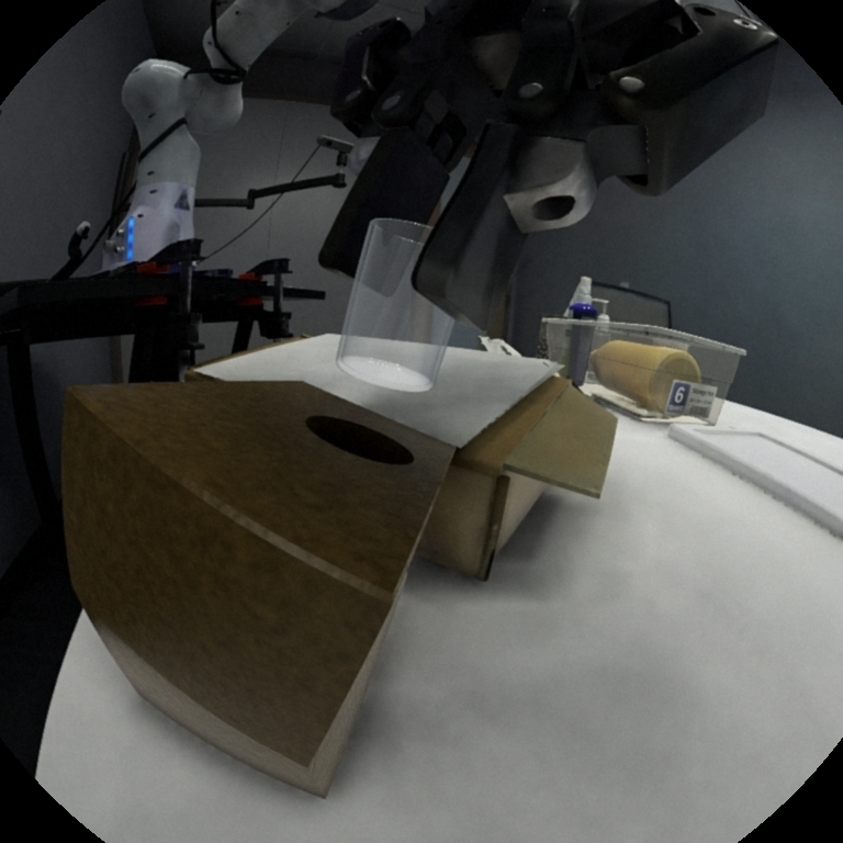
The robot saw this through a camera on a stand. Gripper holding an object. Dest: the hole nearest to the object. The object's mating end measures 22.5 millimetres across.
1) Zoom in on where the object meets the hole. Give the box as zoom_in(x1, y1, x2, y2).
zoom_in(220, 130, 620, 530)
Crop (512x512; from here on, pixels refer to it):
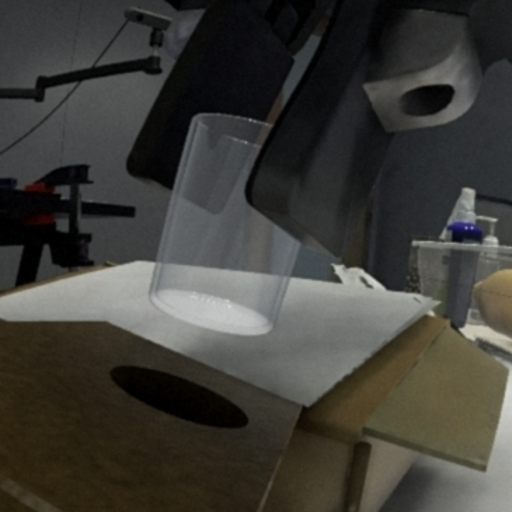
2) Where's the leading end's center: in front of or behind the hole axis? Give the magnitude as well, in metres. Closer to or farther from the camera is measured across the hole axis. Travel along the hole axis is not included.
0.000 m
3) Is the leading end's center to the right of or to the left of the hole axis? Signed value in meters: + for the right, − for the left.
0.000
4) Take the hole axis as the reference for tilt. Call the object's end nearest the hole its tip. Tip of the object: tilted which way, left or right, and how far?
6.1° to the right
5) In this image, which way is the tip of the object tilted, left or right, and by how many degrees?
Right, 6.1 degrees
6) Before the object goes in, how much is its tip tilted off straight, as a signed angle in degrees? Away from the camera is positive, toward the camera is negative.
+8.4°
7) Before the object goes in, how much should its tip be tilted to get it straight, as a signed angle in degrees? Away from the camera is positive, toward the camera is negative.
-8.4°
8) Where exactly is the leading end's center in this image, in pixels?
[210, 314]
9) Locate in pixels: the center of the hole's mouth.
[180, 394]
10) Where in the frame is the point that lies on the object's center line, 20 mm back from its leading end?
[242, 199]
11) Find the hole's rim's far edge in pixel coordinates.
[185, 379]
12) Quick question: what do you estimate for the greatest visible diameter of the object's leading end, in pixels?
129
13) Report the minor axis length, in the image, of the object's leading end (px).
29
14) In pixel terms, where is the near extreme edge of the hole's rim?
[172, 415]
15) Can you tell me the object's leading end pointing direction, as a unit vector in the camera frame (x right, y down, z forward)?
[-0.28, 0.91, 0.31]
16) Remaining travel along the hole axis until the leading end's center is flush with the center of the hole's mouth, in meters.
0.015 m
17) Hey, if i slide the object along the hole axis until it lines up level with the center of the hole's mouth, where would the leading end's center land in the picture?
[180, 394]
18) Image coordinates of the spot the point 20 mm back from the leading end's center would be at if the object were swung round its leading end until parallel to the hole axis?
[254, 205]
